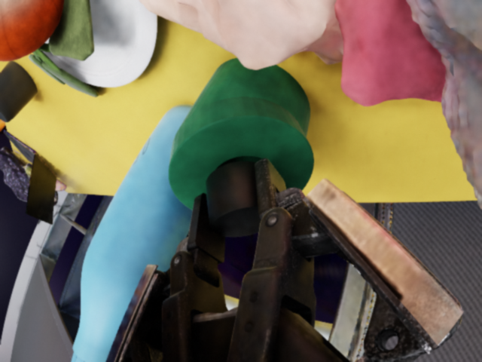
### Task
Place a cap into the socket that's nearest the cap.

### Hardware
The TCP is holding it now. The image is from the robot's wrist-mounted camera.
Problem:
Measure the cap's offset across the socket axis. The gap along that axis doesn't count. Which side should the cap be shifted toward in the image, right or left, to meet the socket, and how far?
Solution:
Right, 3.7 mm

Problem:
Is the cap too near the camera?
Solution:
Yes

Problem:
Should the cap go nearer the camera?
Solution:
No

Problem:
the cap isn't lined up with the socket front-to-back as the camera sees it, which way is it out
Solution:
forward, toward the camera

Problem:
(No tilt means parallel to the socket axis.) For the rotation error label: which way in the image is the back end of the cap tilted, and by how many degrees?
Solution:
Right, 3°

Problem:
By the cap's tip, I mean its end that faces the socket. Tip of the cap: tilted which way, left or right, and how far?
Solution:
3° to the left

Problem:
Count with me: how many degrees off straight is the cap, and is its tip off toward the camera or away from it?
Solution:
8 degrees, toward the camera.

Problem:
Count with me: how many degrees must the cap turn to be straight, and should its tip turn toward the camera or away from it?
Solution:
8 degrees, away from the camera.
